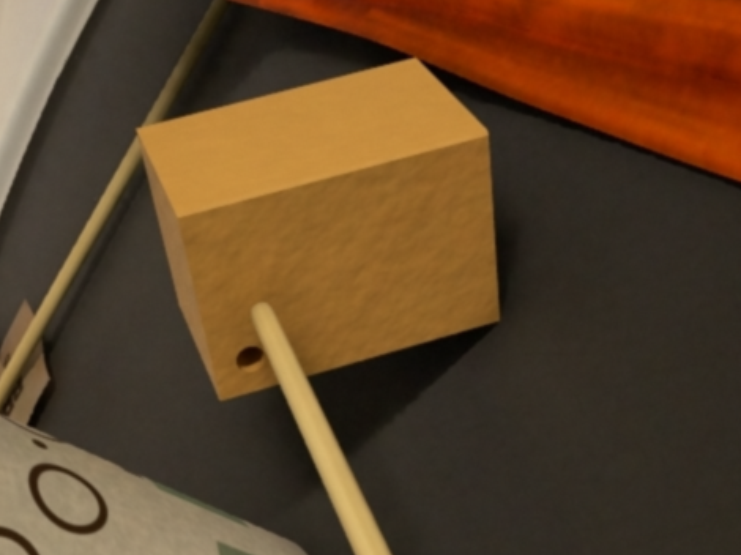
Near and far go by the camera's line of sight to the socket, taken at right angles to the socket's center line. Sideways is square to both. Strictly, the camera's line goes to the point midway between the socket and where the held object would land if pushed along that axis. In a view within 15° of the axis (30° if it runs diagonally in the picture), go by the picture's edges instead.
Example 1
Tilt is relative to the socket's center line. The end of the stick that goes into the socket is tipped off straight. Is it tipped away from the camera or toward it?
toward
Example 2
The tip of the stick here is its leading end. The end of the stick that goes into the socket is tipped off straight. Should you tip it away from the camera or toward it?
away
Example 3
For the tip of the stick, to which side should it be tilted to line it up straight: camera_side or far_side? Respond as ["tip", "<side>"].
["tip", "far_side"]
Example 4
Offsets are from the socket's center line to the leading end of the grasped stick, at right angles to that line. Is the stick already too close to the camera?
Yes
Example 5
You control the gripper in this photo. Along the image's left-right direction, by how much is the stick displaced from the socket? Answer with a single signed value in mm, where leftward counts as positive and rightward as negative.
-4.8 mm
